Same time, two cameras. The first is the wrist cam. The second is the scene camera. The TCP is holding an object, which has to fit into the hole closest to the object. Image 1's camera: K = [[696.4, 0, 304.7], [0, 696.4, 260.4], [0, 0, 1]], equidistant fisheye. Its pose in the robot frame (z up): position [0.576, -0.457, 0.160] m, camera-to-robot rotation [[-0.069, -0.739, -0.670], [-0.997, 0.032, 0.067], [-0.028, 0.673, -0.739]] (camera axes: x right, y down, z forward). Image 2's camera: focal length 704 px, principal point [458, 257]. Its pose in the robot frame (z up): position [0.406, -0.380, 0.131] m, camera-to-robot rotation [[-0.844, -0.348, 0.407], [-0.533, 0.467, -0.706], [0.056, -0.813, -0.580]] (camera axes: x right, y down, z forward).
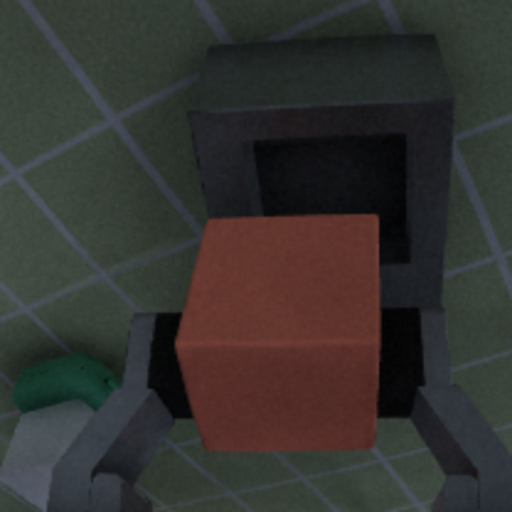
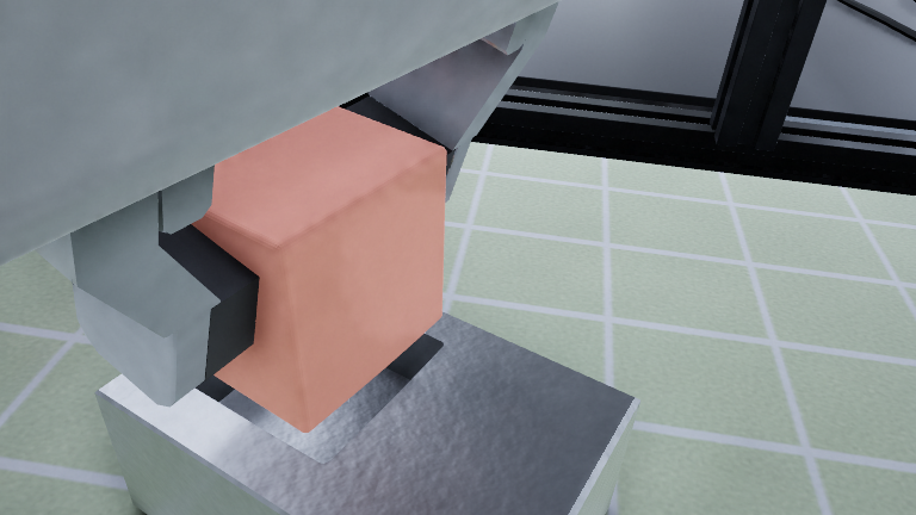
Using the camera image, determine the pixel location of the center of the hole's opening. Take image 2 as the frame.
[314, 358]
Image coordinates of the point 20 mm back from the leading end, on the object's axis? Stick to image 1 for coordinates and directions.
[291, 348]
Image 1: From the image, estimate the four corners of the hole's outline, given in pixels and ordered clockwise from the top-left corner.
[240, 141], [413, 132], [410, 263], [261, 269]
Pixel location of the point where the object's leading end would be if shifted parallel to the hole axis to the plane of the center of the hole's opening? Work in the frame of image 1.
[298, 226]
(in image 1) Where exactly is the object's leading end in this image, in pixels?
[296, 277]
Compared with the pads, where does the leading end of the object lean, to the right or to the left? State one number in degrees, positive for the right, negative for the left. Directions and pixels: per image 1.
0
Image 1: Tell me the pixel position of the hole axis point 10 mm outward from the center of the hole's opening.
[331, 234]
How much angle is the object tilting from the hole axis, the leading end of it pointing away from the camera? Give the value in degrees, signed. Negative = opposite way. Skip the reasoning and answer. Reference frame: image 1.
-1
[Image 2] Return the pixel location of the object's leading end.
[301, 325]
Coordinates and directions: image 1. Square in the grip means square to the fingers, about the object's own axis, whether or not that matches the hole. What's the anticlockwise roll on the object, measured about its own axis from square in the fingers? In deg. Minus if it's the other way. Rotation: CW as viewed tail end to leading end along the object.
-1
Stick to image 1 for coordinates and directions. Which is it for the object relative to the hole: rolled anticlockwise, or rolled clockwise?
clockwise
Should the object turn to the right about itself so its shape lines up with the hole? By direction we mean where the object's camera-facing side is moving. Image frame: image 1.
no
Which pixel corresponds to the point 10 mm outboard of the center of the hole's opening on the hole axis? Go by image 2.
[310, 319]
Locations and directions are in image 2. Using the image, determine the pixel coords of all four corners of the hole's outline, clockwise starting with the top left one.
[170, 374], [304, 277], [446, 343], [326, 467]
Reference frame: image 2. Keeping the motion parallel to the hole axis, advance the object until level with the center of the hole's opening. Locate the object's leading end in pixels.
[308, 395]
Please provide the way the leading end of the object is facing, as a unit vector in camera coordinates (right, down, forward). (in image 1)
[0.04, -0.69, 0.72]
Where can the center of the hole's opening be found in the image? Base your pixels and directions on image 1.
[331, 206]
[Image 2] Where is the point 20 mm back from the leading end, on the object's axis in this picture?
[293, 228]
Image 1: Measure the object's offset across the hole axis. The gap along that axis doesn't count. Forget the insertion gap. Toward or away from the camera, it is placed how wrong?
Too far away from the camera
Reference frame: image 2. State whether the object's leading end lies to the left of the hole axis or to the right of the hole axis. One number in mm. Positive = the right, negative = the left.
-1.7
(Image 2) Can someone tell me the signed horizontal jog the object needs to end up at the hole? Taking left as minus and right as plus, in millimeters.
+1.7 mm
